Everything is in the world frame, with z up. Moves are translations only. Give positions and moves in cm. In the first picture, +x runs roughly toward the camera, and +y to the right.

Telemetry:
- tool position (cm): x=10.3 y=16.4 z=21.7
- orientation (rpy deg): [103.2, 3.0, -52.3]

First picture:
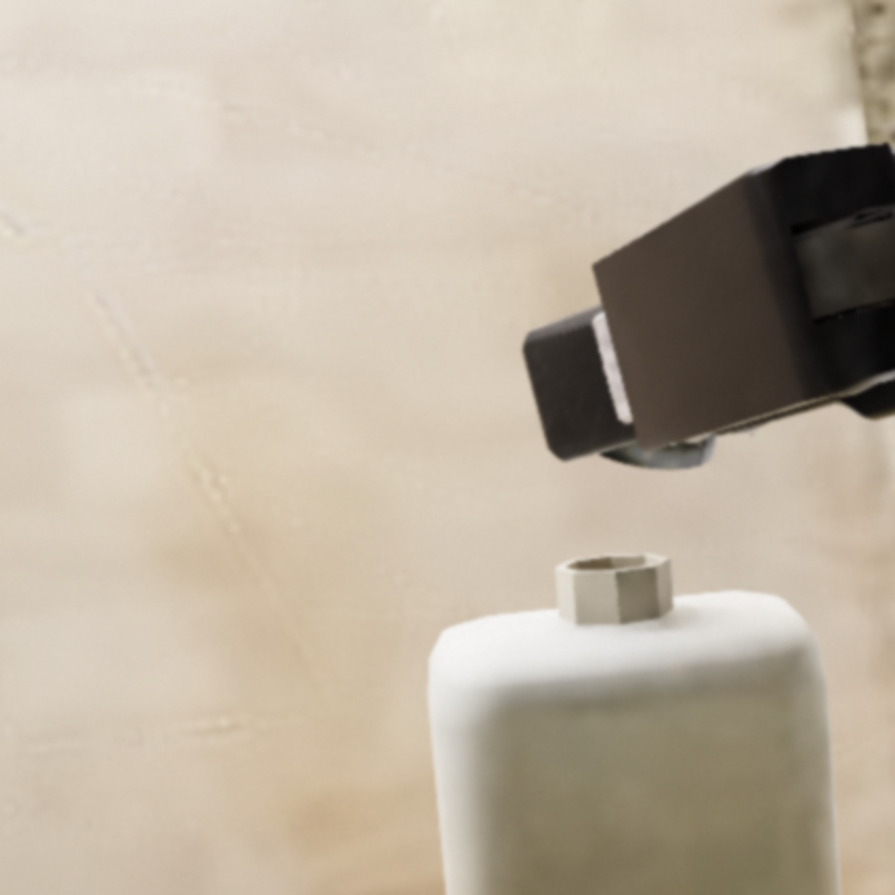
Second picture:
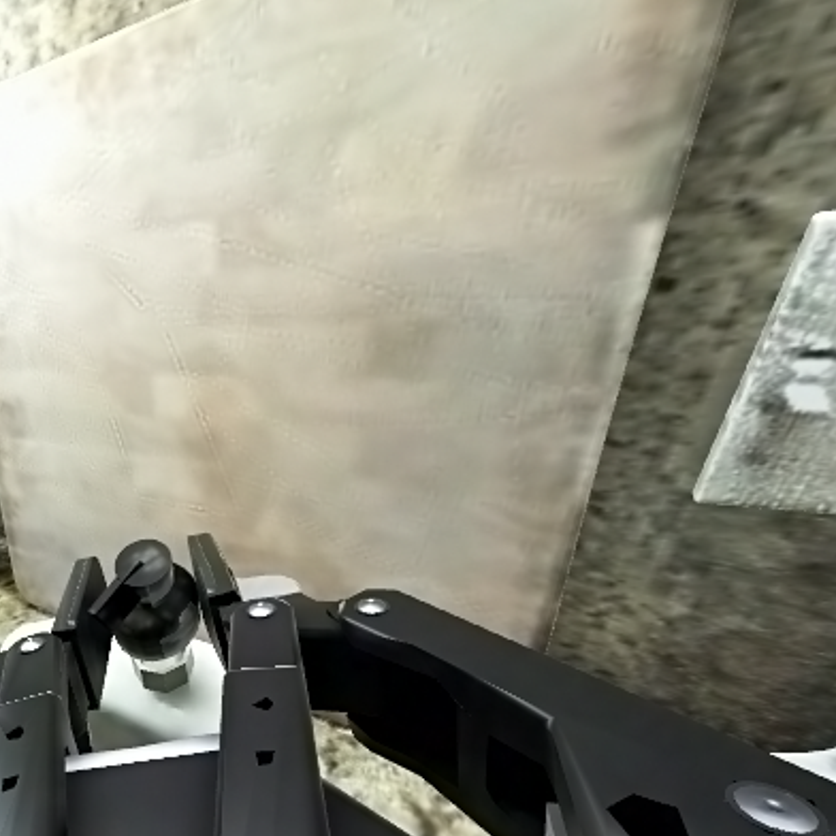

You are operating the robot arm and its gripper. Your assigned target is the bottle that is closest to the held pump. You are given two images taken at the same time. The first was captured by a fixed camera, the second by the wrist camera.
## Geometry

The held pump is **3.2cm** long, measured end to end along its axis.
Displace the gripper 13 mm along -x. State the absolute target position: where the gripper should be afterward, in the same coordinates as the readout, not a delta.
x=9.0 y=16.4 z=21.7
